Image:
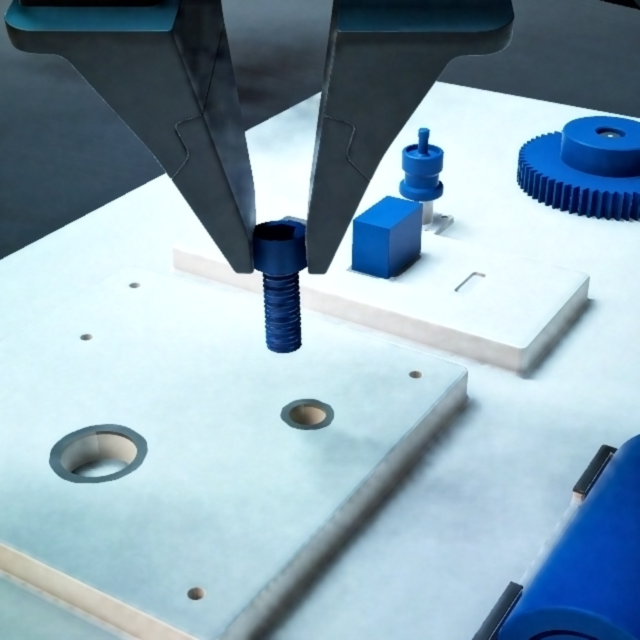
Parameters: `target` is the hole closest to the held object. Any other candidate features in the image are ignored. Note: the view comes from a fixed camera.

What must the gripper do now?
Tilt the held object's rear end 5° toward the viewer, pivoting on its leading end. Move the held object 5 mm to the right and 1 mm toward the viewer. Then push it straight in.

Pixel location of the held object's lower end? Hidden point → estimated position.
(283, 345)

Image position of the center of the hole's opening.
(307, 414)

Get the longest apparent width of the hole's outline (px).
37 px

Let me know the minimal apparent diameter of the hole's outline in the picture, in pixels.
21 px

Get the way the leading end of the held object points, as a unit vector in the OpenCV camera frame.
[0.02, 0.90, 0.43]

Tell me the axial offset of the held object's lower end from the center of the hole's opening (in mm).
19 mm

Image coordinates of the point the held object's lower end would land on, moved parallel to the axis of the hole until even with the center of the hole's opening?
(285, 413)
